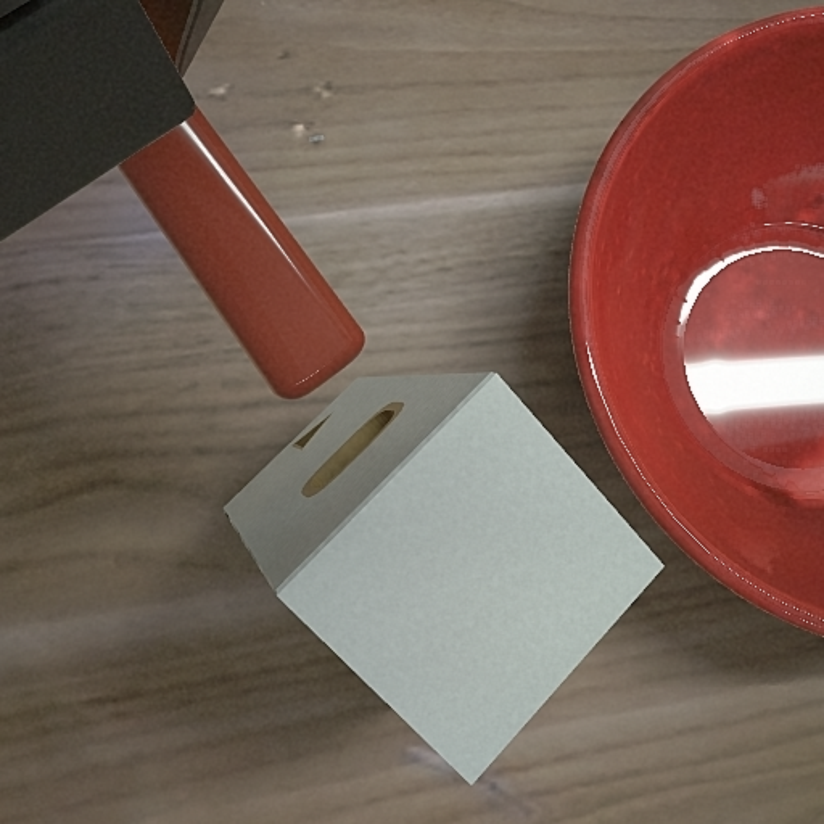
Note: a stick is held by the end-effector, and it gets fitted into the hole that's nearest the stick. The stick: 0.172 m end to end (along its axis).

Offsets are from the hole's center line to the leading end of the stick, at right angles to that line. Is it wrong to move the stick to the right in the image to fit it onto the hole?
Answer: Yes
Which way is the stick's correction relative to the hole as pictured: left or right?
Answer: Left
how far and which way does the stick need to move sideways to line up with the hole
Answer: 6.0 mm left
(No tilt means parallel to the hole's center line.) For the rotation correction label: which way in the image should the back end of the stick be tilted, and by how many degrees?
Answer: Left, 7°
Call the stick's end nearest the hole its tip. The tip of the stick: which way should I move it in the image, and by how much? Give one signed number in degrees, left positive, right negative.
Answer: -7°
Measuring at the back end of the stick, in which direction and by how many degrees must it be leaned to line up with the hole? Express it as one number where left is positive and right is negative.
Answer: +7°
